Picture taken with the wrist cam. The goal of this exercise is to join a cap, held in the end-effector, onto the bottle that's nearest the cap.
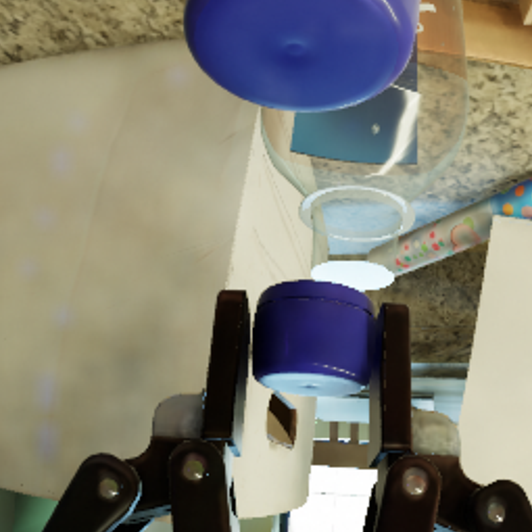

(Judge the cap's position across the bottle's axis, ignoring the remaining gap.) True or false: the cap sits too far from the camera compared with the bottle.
False
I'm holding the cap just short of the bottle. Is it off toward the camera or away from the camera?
It's off toward the camera.
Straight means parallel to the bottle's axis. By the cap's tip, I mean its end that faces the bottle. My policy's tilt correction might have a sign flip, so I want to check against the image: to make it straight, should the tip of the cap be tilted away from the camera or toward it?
The tip should be tilted toward the camera.
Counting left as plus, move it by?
-9.1 mm
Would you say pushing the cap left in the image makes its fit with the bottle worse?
Yes
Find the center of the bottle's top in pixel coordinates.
(352, 276)
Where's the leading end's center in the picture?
(316, 302)
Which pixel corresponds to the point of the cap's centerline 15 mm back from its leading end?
(312, 358)
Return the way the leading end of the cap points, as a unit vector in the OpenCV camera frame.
[0.05, -0.93, 0.37]
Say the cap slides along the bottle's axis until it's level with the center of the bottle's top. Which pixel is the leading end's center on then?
(319, 267)
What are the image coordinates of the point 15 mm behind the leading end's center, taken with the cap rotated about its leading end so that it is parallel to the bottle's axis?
(311, 359)
